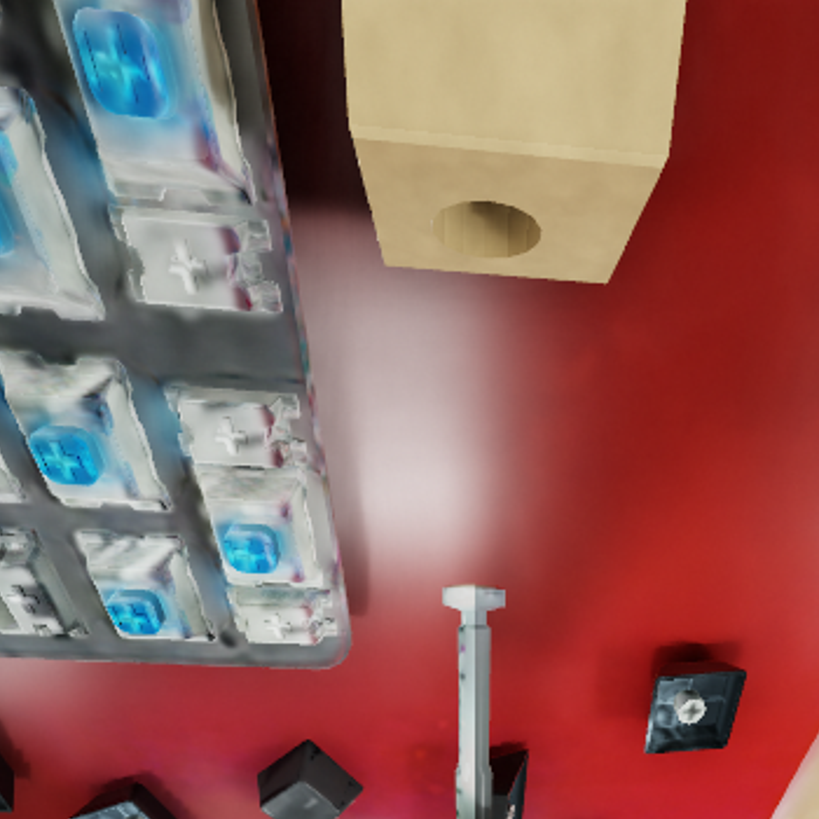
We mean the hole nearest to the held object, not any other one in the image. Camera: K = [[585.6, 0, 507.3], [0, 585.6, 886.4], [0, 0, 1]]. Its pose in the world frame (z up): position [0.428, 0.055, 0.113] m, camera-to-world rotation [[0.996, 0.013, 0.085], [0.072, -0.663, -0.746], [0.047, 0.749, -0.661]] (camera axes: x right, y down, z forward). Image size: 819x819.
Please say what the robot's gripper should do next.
Swing the held object's rear end 3° to the far side, pivoting on its leading end. Move the held object 8.9 mm to the far side. Then guide it straight in.

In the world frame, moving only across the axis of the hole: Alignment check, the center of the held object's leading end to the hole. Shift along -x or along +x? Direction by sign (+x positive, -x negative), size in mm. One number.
1.1

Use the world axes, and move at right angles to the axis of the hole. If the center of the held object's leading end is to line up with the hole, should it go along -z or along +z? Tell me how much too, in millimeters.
8.3 mm -z

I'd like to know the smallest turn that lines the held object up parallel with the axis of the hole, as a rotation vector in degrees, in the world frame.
[3, 0, 0]

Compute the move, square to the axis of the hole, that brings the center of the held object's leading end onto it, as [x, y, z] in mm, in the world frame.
[1.1, -3.1, -8.3]

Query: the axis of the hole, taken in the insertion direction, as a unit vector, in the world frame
[-0.01, 0.94, -0.35]
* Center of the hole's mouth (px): (486, 232)
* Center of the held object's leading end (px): (474, 585)
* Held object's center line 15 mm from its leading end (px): (472, 721)
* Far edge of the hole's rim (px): (486, 258)
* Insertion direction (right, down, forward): [0.04, -0.88, -0.46]
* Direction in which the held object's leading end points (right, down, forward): [0.04, -0.90, -0.42]
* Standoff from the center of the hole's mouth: 31.7 mm
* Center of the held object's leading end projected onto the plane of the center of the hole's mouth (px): (478, 178)
